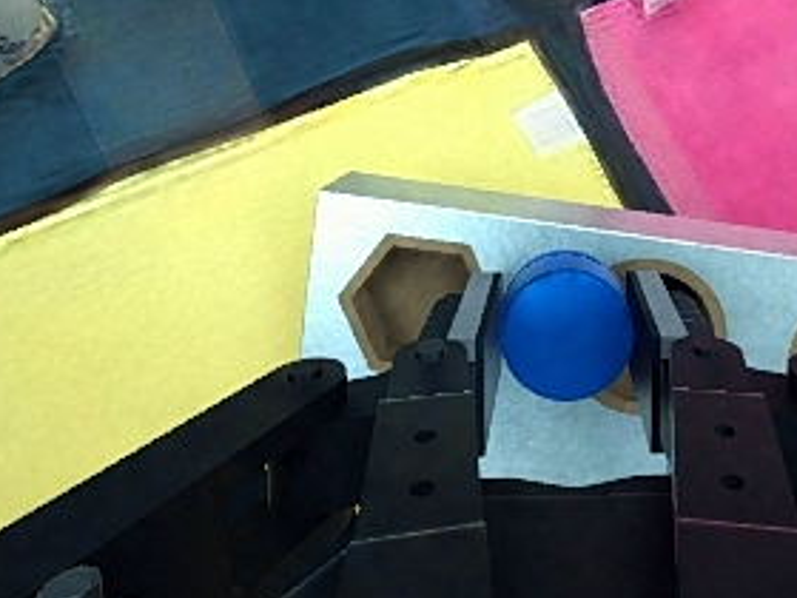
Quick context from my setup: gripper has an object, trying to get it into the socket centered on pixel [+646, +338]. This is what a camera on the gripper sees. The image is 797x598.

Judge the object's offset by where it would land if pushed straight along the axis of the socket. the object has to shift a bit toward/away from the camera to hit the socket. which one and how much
away, 12 mm

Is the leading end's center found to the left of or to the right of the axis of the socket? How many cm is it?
Left, 1.9 cm

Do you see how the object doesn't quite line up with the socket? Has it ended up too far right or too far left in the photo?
It's ended up too far left.

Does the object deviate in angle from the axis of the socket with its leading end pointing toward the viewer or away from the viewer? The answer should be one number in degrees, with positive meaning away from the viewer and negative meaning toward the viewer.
4.3

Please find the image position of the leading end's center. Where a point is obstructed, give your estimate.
(564, 310)

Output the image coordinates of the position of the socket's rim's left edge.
(578, 348)

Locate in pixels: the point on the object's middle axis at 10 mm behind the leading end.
(565, 325)

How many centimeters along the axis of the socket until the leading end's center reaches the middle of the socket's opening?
0.5 cm

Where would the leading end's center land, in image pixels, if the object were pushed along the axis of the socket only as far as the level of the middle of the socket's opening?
(564, 302)

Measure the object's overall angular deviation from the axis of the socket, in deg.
4.6 deg
